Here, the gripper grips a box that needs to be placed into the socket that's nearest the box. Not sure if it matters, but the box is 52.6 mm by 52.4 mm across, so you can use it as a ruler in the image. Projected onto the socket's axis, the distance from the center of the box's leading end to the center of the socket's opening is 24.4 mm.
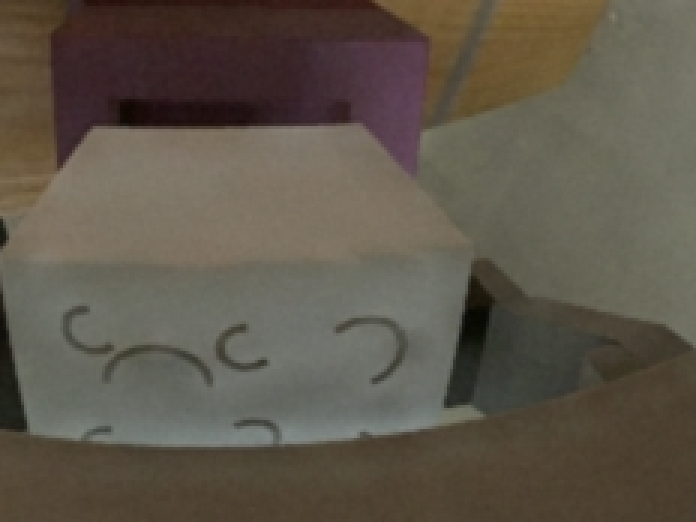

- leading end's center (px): (227, 249)
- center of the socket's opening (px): (227, 208)
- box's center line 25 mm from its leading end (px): (230, 317)
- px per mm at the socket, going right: 4.2
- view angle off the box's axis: 28°
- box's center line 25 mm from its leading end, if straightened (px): (231, 328)
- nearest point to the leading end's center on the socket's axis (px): (230, 265)
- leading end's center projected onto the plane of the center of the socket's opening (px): (225, 193)
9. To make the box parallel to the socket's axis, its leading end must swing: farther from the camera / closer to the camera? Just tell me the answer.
closer
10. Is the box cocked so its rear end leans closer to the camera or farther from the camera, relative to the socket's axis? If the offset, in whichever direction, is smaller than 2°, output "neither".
closer
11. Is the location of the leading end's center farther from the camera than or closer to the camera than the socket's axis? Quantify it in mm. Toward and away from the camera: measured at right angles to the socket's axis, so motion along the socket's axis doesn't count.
4 mm closer
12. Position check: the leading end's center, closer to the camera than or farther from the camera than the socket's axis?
closer
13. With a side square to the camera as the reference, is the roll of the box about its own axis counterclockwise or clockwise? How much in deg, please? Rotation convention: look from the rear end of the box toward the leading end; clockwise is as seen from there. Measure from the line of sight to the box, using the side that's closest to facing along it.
2° clockwise
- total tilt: 6°
